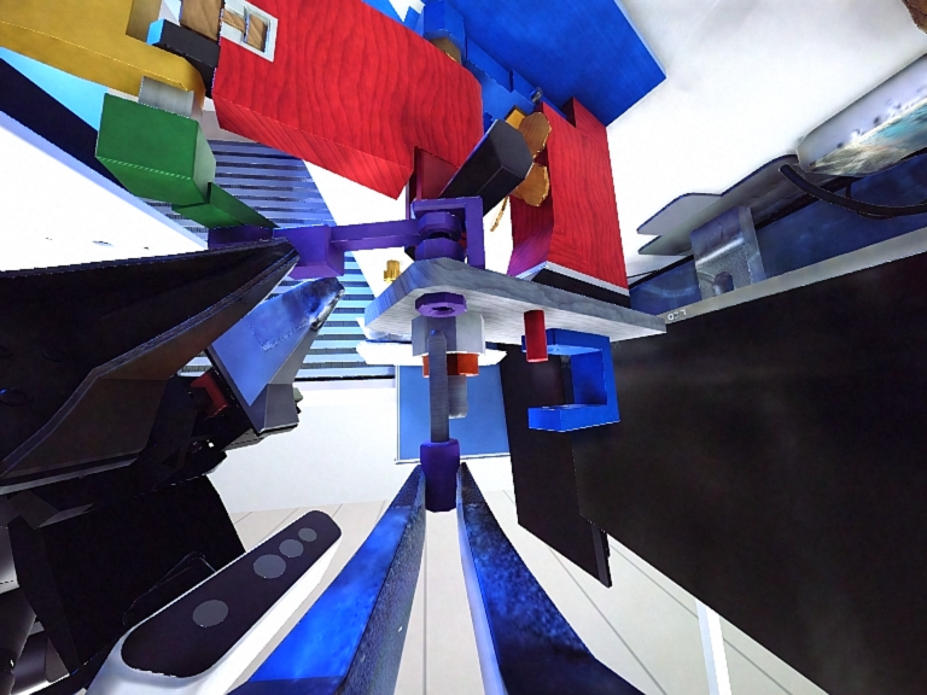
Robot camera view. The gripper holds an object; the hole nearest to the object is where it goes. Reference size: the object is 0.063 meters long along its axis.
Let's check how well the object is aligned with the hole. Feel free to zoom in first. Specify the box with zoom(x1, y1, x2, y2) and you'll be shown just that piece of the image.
zoom(380, 280, 510, 410)
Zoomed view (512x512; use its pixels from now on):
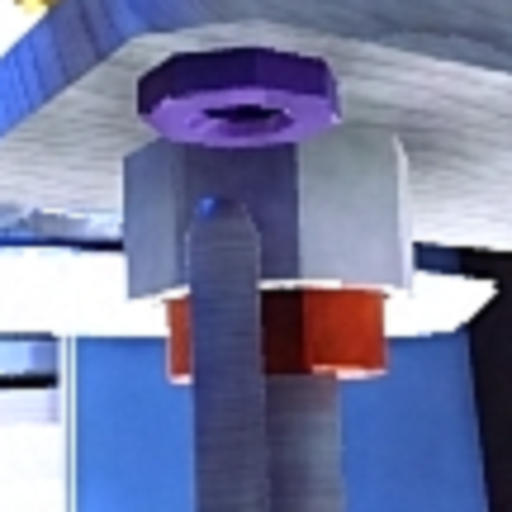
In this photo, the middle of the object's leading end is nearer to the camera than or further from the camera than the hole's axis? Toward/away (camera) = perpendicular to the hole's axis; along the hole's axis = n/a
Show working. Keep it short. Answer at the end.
Leading end at [221, 199], hole at [241, 121]
Gap along the axis ≈ 6.6 mm
Pushed straight in, it lands at [219, 135]
Its miss has a component of 13.2 px further from the camera
Scale that way ≈ 2.9 px/mm
Offset = 13.2 / 2.9 = 4.6 mm
Answer: further
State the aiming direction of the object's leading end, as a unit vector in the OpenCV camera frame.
[-0.05, -0.99, 0.15]
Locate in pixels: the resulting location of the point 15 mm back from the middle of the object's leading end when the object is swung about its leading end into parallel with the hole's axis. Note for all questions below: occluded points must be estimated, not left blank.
[224, 350]
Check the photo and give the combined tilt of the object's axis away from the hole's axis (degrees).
1
